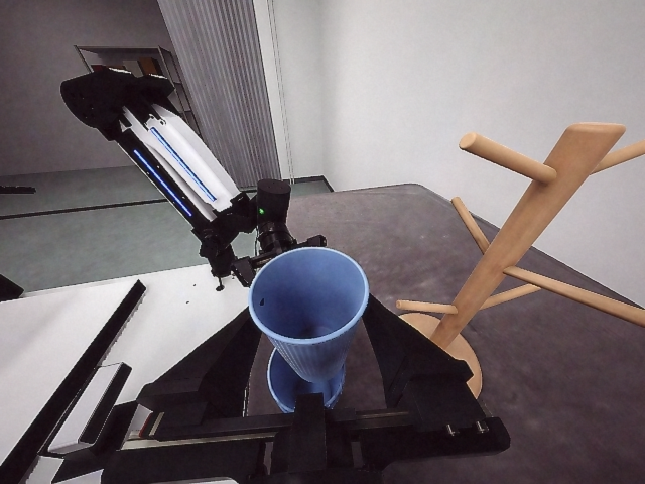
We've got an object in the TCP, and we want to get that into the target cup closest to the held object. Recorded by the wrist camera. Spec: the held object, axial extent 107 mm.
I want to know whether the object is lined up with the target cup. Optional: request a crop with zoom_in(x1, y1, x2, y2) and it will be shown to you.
zoom_in(230, 230, 460, 460)
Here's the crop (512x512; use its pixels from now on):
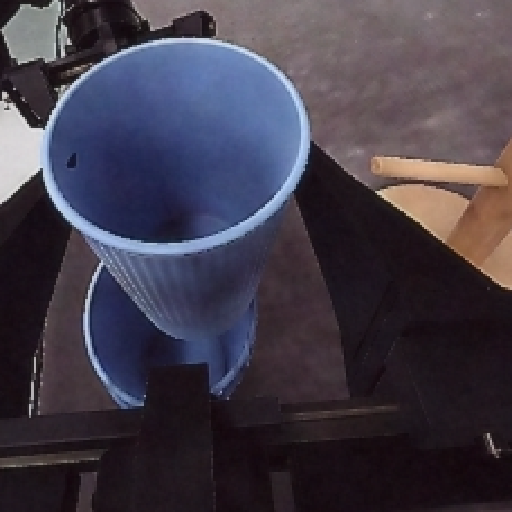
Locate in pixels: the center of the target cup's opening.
[171, 297]
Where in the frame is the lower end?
[196, 270]
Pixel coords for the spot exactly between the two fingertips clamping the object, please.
[181, 138]
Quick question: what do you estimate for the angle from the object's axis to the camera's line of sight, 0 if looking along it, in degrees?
23
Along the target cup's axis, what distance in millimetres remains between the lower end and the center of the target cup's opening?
Hard to tell at this size: about 0 to 20 mm. A closer look would settle it.
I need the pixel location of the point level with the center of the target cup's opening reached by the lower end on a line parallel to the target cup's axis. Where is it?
[197, 283]
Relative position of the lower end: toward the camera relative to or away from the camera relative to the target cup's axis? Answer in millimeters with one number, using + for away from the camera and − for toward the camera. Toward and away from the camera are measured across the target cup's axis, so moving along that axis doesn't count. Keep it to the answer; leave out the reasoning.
3.2
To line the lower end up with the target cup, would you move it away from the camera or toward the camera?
Toward
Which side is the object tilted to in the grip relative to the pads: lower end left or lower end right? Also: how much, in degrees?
1 deg right
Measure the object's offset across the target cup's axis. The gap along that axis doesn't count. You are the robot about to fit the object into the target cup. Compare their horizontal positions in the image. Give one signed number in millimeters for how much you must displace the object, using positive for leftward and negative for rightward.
+13.3 mm
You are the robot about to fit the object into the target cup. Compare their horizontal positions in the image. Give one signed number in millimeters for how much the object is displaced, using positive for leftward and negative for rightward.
-13.3 mm
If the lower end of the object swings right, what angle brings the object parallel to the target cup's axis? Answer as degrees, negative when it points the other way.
-1
